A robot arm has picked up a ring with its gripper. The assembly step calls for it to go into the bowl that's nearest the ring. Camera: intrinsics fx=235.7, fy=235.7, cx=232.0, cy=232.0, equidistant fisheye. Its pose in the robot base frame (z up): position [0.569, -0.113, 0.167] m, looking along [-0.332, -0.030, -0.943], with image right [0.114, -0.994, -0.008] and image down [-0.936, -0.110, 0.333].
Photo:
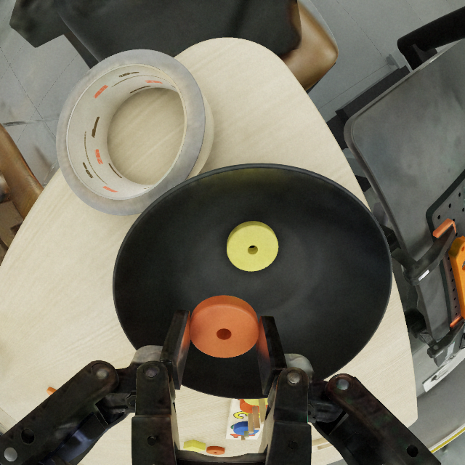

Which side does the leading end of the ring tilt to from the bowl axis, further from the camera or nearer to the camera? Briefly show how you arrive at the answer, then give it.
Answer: If it were straight, the ring would be seen about 41° from end-on
It's seen about 37° from end-on
Its tail end leans 41 - 37 = 4° nearer to the camera, so its leading end points further from the camera
Answer: further
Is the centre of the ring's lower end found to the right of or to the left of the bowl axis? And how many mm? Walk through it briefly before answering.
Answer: Leading end at (224, 322), bowl at (258, 323)
Gap along the axis ≈ 2.2 mm
Pushed straight in, it lands at (224, 320)
Its miss has a component of 34.1 px to the left
Scale that way ≈ 1.79 px/mm
Offset = 34.1 / 1.79 = 19.1 mm
Answer: left, 19.1 mm
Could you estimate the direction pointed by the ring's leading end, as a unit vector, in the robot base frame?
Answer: [-0.09, 0.02, -1.00]
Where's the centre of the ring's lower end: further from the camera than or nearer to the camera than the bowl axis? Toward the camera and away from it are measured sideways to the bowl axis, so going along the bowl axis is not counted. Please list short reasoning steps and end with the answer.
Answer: Leading end at (224, 322), bowl at (258, 323)
Gap along the axis ≈ 2.2 mm
Pushed straight in, it lands at (224, 320)
Its miss has a component of 4.8 px nearer to the camera
Scale that way ≈ 1.32 px/mm
Offset = 4.8 / 1.32 = 3.6 mm
Answer: nearer
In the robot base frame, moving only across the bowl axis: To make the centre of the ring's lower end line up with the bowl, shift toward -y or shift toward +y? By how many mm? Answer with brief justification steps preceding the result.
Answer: Move to the right ≈ 19.0 mm, along [0.16, -0.99, 0.00]
Move further from the camera ≈ 3.7 mm, along [-0.99, -0.16, 0.00]
y: 19.0 × -0.99 + 3.7 × -0.16 = -19.4 mm
Answer: -y, 19.4 mm
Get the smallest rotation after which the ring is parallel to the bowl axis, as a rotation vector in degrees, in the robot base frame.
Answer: [-1, -5, 0]
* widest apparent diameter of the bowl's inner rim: 276 px
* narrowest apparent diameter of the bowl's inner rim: 228 px
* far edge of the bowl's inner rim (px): (256, 397)
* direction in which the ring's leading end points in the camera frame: [-0.02, -0.25, 0.97]
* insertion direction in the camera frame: [0.01, -0.33, 0.94]
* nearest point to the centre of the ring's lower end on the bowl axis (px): (258, 326)
